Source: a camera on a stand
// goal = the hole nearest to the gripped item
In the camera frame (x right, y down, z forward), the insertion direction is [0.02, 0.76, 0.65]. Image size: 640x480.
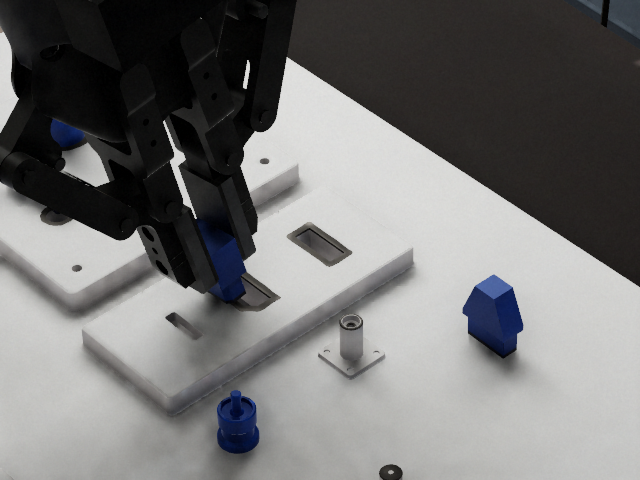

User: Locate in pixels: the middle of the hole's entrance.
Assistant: (243, 291)
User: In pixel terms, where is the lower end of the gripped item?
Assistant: (224, 290)
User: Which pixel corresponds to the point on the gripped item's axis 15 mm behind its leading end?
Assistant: (212, 260)
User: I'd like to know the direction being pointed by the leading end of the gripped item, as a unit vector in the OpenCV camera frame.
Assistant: [0.25, 0.74, 0.63]
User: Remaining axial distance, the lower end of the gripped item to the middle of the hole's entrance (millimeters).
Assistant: 3 mm
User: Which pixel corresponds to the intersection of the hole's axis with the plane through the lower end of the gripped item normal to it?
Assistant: (243, 285)
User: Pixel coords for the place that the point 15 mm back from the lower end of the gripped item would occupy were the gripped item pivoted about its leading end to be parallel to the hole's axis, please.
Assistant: (222, 259)
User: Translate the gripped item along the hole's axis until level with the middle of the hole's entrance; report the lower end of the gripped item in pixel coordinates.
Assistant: (224, 296)
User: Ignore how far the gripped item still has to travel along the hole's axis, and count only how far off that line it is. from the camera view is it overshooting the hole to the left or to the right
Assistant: to the left
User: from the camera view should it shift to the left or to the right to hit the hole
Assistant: to the right
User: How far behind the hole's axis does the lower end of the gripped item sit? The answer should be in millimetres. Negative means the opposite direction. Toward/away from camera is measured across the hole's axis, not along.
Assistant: -2
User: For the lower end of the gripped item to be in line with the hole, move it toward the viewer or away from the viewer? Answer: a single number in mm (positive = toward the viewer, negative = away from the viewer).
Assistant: -2
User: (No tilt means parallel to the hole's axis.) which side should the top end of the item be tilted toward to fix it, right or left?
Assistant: right
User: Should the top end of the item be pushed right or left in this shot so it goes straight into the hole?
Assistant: Right.
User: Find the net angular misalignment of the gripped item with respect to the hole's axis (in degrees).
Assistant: 13
